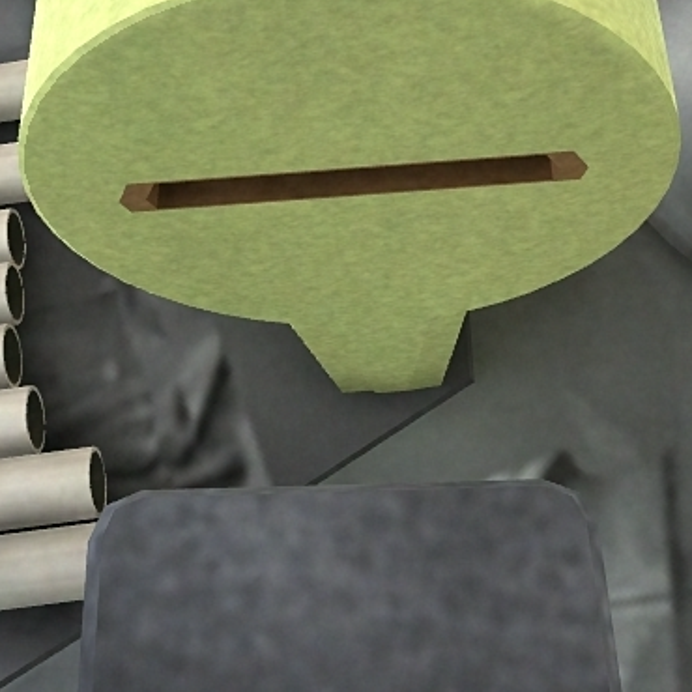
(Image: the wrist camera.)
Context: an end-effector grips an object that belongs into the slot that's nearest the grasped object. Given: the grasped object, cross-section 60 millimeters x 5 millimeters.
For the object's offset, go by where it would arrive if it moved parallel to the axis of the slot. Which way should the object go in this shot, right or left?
It should go right.
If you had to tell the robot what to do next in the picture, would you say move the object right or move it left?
I'd say move it right.
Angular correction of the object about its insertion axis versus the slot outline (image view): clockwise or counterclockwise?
counterclockwise
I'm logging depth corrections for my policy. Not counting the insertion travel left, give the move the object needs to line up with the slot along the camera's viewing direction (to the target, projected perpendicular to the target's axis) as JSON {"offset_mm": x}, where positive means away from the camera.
{"offset_mm": 14.9}
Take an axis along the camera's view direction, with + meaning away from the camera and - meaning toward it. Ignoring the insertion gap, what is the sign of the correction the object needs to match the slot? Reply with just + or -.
+
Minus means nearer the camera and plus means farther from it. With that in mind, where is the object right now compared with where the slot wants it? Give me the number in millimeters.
-14.9 mm
